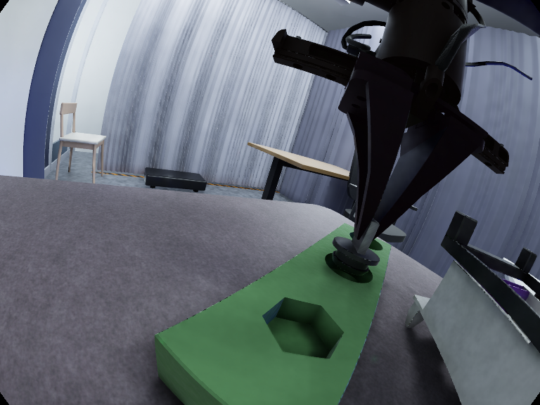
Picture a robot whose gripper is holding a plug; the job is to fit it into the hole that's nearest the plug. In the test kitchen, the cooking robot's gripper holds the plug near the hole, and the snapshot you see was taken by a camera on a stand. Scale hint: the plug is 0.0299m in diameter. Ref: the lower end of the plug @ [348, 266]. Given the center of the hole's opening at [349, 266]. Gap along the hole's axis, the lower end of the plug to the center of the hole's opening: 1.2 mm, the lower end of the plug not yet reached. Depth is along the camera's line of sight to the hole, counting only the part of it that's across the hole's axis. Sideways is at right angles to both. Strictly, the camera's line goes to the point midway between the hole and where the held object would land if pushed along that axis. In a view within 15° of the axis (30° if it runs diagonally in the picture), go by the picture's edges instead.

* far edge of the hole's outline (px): [353, 258]
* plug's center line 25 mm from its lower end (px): [367, 227]
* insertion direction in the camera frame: [-0.29, 0.92, 0.28]
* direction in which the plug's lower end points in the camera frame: [-0.35, 0.91, 0.20]

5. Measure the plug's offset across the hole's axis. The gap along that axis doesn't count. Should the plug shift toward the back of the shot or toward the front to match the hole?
Toward the back

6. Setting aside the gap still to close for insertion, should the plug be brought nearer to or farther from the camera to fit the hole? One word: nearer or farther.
farther

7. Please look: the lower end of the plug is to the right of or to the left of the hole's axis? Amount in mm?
left, 1 mm

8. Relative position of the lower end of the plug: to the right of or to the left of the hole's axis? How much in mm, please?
left, 1 mm

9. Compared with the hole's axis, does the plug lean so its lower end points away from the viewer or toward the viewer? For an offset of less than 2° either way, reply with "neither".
toward

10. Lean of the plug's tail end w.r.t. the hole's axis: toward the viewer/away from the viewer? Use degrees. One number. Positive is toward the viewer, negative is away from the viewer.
-6

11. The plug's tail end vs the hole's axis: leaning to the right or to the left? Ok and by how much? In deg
right, 1°
